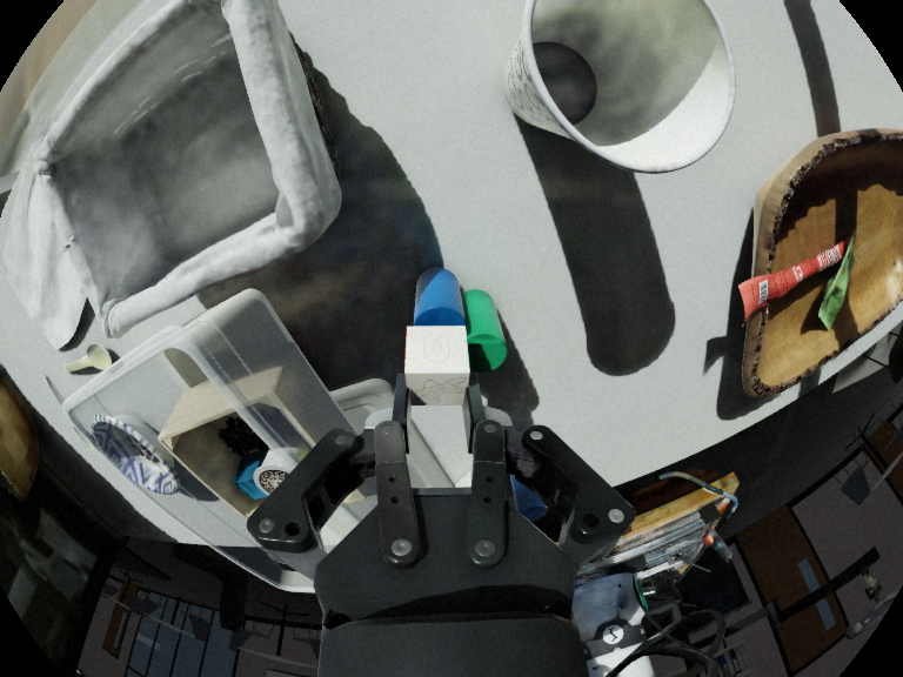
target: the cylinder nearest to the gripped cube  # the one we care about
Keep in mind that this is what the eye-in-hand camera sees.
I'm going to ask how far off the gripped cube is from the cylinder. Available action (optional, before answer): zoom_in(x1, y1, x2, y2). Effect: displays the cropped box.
zoom_in(350, 280, 490, 420)
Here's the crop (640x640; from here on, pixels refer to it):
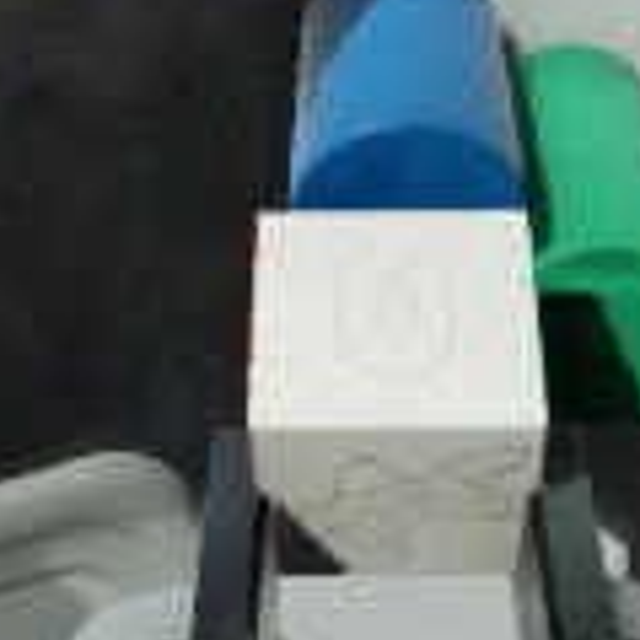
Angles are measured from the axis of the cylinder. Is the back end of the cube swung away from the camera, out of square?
Yes
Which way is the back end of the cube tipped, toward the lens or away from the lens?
Away from the lens
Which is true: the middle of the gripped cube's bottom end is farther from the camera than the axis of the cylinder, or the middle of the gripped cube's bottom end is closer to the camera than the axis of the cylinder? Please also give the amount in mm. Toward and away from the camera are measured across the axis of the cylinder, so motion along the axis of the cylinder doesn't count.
4 mm farther
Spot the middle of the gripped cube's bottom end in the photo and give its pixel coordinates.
(393, 294)
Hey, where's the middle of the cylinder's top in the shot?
(409, 230)
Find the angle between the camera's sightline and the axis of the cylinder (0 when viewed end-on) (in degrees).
31
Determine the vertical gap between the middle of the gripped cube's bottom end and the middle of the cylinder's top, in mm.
8
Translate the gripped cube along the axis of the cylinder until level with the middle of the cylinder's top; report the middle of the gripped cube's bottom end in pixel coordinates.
(393, 261)
